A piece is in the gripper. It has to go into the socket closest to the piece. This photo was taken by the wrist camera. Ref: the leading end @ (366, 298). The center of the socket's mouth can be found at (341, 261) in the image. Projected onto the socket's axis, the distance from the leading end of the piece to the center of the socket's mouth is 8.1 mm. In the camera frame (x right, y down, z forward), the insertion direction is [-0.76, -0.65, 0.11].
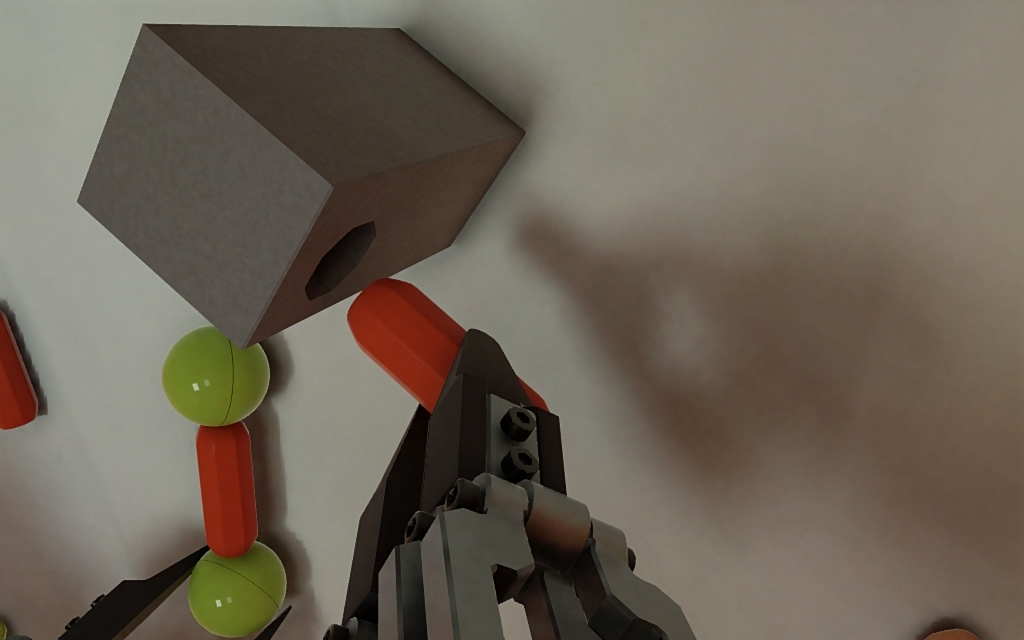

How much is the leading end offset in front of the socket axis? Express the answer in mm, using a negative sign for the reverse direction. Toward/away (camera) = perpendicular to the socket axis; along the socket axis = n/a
-5.9

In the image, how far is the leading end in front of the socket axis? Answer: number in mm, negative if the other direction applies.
-5.9

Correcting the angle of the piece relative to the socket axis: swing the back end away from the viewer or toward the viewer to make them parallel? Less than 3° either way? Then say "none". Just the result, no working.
away

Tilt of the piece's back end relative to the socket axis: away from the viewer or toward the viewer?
toward
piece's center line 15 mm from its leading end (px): (414, 342)
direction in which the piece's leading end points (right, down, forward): [-0.75, -0.64, 0.17]
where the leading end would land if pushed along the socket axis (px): (339, 275)
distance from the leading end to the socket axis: 6.5 mm
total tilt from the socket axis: 3.8°
